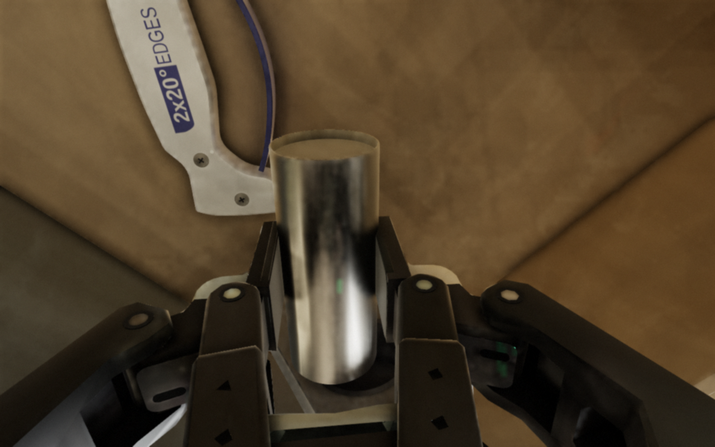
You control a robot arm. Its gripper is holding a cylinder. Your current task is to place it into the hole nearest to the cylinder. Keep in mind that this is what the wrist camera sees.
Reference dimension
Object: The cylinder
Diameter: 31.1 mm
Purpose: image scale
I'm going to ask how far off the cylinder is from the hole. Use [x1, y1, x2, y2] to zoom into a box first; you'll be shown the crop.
[120, 10, 550, 440]
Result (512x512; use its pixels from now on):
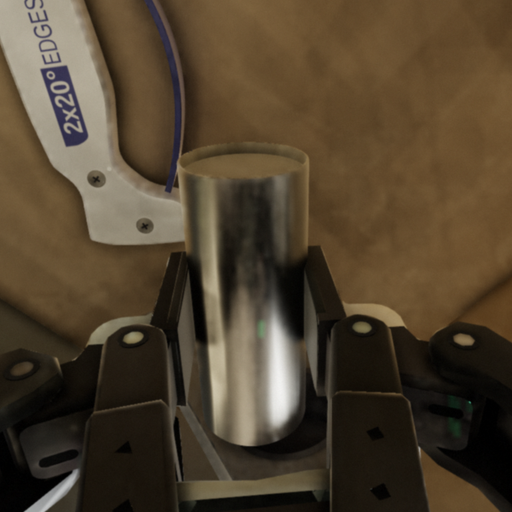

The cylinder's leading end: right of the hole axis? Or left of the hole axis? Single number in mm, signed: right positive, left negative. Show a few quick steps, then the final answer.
Leading end at (254, 406), hole at (288, 409)
Gap along the axis ≈ 7.5 mm
Pushed straight in, it lands at (258, 423)
Its miss has a component of 32.0 px left
Scale that way ≈ 3.17 px/mm
Offset = 32.0 / 3.17 = 10.1 mm
So: -10.1

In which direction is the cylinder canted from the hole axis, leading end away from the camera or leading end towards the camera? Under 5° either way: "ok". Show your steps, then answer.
If it were straight, the cylinder would be seen about 46° from end-on
It's seen about 47° from end-on
Its back end leans 47 - 46 = 1° away from the camera, so its leading end points towards the camera
So: ok

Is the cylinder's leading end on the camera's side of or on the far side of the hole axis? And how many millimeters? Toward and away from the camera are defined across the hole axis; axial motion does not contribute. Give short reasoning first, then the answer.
Leading end at (254, 406), hole at (288, 409)
Gap along the axis ≈ 7.5 mm
Pushed straight in, it lands at (258, 423)
Its miss has a component of 6.5 px towards the camera
Scale that way ≈ 2.35 px/mm
Offset = 6.5 / 2.35 = 2.8 mm
So: Camera's side, 2.8 mm

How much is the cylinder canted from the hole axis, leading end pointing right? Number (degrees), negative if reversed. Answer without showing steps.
-9
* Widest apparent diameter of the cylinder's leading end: 102 px
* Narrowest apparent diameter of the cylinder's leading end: 73 px
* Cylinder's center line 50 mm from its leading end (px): (247, 261)
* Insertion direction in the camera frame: [0.16, 0.87, 0.47]
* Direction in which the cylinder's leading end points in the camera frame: [0.01, 0.89, 0.45]
